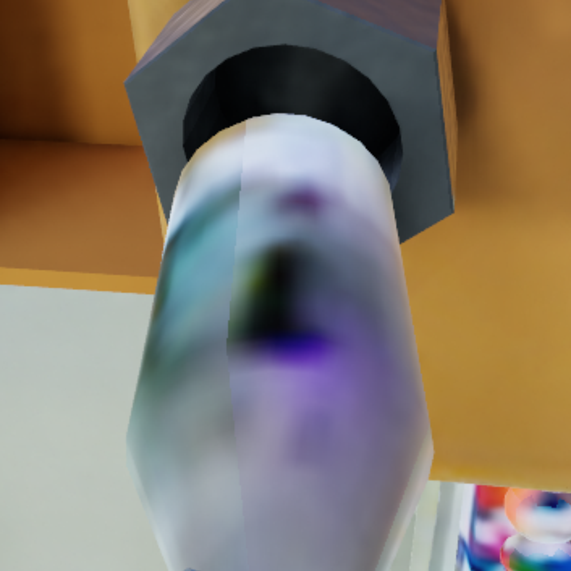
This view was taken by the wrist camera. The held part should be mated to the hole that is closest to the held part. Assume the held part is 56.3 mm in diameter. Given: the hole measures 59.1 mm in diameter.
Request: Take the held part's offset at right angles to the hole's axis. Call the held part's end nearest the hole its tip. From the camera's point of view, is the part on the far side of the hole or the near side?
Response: The far side

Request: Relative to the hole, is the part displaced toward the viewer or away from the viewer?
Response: Away from the viewer

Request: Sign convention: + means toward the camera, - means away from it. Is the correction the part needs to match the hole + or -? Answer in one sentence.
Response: The correction is +.

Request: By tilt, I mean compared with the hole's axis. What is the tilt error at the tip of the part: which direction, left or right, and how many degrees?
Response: Left, 8.8°

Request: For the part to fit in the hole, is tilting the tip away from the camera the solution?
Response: No

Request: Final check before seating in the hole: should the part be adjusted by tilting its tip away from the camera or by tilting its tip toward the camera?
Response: It should be adjusted by tilting its tip 3.3° toward the camera.

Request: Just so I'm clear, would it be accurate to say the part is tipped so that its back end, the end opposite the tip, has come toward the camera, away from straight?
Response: Yes
